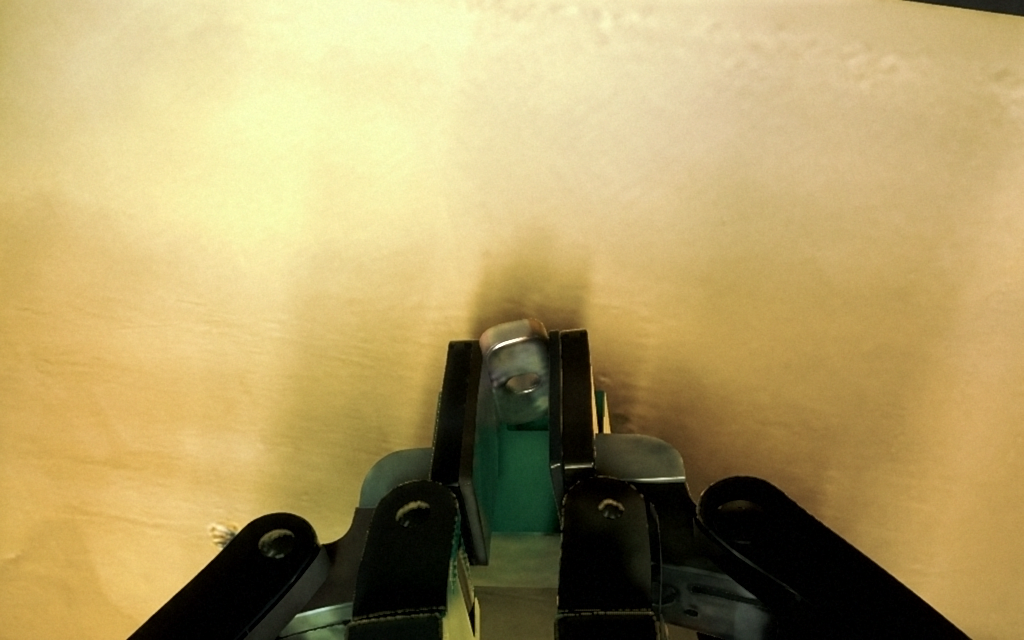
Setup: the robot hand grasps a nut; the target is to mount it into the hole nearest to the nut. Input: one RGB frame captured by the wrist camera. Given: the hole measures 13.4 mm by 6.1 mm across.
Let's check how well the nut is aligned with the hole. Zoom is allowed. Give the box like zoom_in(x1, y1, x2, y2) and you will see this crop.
zoom_in(460, 300, 640, 480)
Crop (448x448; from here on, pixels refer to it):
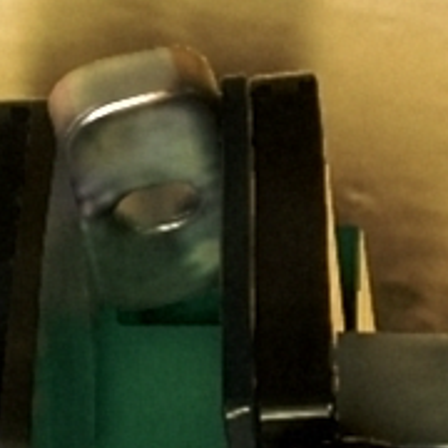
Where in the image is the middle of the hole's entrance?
[201, 292]
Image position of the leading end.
[169, 280]
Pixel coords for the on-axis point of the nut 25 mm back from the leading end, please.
[129, 82]
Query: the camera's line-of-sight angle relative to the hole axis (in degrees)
29°
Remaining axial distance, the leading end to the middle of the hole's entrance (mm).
3.5 mm
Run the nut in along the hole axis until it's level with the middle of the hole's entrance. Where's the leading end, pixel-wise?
[174, 301]
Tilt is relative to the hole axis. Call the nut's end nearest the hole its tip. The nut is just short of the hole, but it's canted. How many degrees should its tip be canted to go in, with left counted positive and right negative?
-2°
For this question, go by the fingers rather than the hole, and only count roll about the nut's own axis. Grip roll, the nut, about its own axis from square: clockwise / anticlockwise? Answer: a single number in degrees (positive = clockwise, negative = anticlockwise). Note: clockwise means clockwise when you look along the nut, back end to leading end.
-12
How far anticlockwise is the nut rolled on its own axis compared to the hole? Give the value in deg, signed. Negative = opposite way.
18
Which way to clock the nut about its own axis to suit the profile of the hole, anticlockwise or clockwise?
clockwise
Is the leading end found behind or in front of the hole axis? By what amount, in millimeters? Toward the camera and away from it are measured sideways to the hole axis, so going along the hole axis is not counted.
in front, 0.2 mm
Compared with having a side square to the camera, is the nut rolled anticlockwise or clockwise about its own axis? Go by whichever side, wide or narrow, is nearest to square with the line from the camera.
anticlockwise
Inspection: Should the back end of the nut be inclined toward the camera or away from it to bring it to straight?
The back end should be inclined 4° toward the camera.
